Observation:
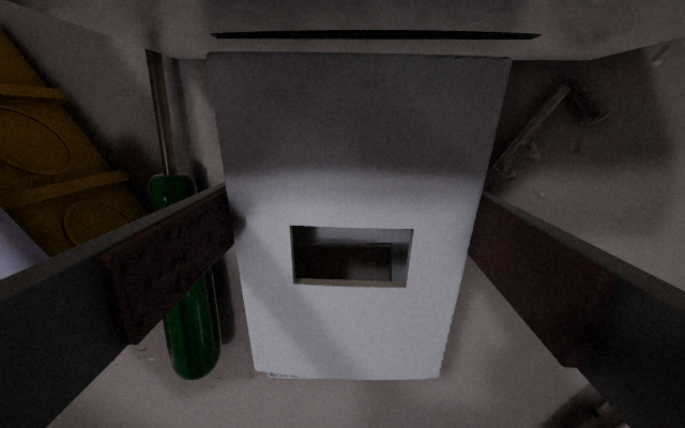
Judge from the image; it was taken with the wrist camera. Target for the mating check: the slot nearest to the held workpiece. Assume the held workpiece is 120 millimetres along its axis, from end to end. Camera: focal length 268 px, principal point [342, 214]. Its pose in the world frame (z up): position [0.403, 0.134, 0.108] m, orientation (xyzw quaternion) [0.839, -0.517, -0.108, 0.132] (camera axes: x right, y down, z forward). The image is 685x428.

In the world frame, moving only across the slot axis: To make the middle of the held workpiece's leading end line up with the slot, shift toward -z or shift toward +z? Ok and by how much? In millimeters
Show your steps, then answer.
Move to the right ≈ 3.8 mm, along [0.43, -0.90, 0.03]
Move away from the viewer ≈ -2.2 mm, along [0.01, -0.02, -1.00]
z: 3.8 × 0.03 + -2.2 × -1.0 = 2.3 mm
Answer: +z, 2.3 mm
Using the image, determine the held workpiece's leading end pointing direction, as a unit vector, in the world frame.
[0.90, 0.42, 0.06]
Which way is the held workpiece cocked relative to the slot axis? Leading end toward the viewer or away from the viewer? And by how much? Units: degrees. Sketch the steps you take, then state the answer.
If it were straight, the held workpiece would be seen about 79° from end-on
It's seen about 82° from end-on
Its back end leans 82 - 79 = 3° away from the viewer, so its leading end points toward the viewer
Answer: Toward, 3 deg
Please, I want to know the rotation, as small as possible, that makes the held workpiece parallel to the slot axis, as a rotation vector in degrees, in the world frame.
[-1, 3, 1]
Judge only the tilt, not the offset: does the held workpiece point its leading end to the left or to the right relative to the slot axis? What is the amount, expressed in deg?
Right, 1 deg
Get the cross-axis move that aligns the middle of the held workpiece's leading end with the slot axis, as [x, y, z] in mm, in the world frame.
[1.6, -3.4, 2.3]
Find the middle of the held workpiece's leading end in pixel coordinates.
[357, 54]
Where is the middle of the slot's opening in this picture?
[373, 34]
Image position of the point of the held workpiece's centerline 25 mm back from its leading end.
[354, 151]
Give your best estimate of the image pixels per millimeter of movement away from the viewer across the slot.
1.2
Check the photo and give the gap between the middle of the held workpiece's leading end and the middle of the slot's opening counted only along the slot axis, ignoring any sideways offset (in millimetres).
3.7 mm
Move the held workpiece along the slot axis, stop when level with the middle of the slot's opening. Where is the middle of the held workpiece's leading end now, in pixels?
[357, 37]
